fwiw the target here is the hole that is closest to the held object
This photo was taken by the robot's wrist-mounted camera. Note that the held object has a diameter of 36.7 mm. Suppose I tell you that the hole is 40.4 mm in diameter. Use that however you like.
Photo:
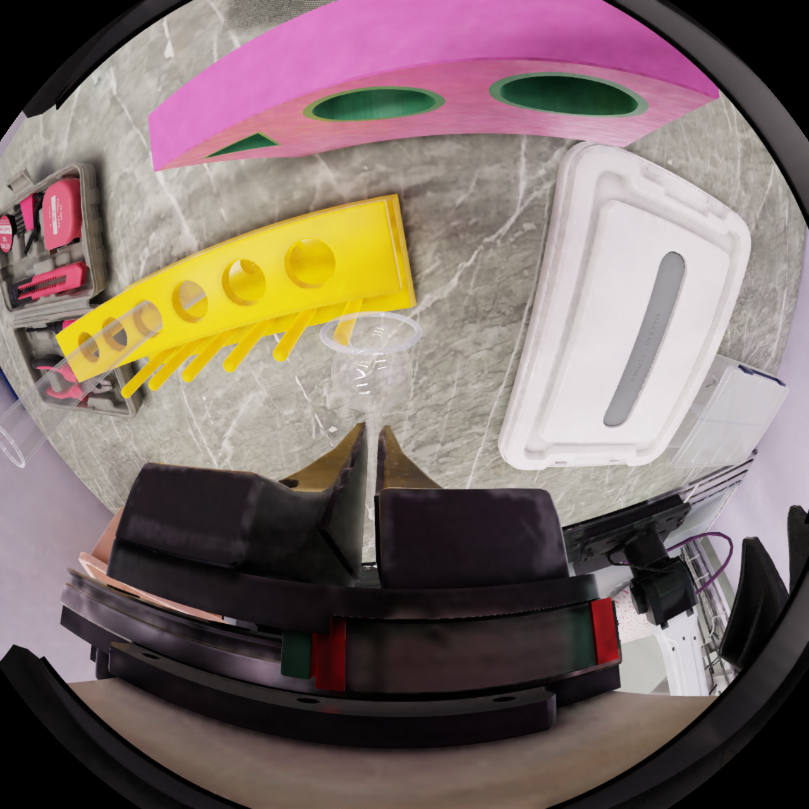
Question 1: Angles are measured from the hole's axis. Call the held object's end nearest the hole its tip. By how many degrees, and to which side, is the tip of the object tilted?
5° to the right
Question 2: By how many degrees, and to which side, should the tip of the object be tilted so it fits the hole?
5° to the left
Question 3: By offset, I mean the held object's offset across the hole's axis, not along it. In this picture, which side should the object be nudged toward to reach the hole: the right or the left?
It should be nudged toward the right.
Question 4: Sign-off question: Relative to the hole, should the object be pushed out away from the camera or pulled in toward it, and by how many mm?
Out away from the camera, 10.2 mm
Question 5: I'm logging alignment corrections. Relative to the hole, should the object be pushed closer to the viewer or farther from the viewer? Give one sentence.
It should be pushed farther from the viewer.
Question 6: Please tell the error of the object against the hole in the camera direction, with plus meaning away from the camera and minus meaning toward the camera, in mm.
-10.2 mm
